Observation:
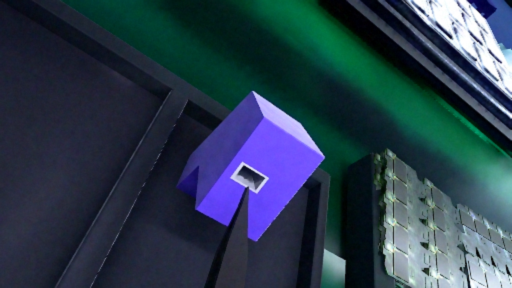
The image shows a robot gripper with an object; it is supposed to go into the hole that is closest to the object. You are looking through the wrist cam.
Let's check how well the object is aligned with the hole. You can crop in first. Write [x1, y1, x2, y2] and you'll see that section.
[170, 150, 290, 270]
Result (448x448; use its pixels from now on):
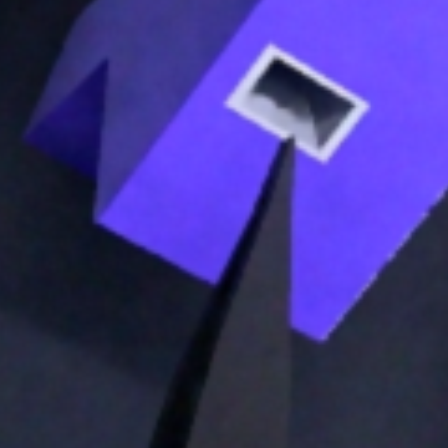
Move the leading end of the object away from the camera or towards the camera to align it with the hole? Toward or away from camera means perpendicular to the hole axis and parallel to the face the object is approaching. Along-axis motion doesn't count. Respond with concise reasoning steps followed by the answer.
Leading end at [288, 141], hole at [297, 104]
Gap along the axis ≈ 14.9 mm
Pushed straight in, it lands at [276, 74]
Its miss has a component of 33.6 px towards the camera
Scale that way ≈ 8.33 px/mm
Offset = 33.6 / 8.33 = 4.0 mm
Final answer: Away
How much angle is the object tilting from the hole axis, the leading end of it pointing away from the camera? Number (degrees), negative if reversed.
-2
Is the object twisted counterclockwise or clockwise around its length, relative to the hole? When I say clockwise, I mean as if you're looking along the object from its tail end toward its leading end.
Clockwise
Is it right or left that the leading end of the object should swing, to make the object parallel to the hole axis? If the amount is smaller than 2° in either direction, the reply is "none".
Left
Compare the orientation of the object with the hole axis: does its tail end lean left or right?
Left
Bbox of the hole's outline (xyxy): [238, 55, 356, 151]
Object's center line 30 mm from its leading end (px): [237, 352]
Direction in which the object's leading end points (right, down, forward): [0.10, -0.42, 0.90]
